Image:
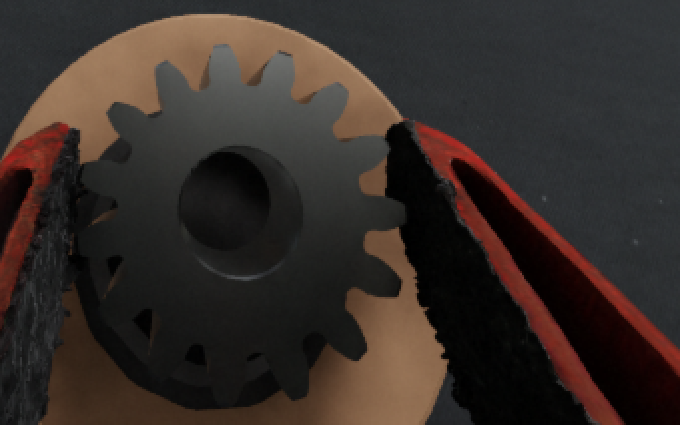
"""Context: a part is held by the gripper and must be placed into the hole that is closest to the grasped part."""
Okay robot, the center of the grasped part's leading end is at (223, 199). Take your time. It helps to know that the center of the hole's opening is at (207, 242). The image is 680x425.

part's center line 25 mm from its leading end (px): (240, 210)
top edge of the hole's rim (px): (204, 116)
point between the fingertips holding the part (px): (229, 151)
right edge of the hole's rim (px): (331, 242)
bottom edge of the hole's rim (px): (210, 387)
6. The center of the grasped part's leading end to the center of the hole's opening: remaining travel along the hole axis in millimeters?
Can't tell exactly when looking along the axis: roughly 4 to 17 mm. A side view would settle it.
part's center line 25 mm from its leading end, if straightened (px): (216, 196)
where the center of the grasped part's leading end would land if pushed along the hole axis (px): (226, 200)
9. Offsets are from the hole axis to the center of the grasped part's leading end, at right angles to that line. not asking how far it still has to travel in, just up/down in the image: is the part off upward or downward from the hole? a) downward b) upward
b
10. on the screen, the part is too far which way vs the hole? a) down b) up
b
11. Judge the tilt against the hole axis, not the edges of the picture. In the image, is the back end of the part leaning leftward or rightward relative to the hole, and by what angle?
Rightward, 7°
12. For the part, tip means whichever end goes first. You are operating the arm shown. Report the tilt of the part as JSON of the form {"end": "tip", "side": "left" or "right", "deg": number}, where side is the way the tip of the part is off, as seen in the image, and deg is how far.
{"end": "tip", "side": "left", "deg": 7}
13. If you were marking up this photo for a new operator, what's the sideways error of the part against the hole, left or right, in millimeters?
Right, 4 mm
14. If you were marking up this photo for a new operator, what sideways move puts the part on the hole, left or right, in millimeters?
Left, 4 mm
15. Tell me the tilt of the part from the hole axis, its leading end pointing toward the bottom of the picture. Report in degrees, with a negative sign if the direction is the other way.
-4
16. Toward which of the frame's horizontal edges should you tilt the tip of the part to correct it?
Toward the bottom edge
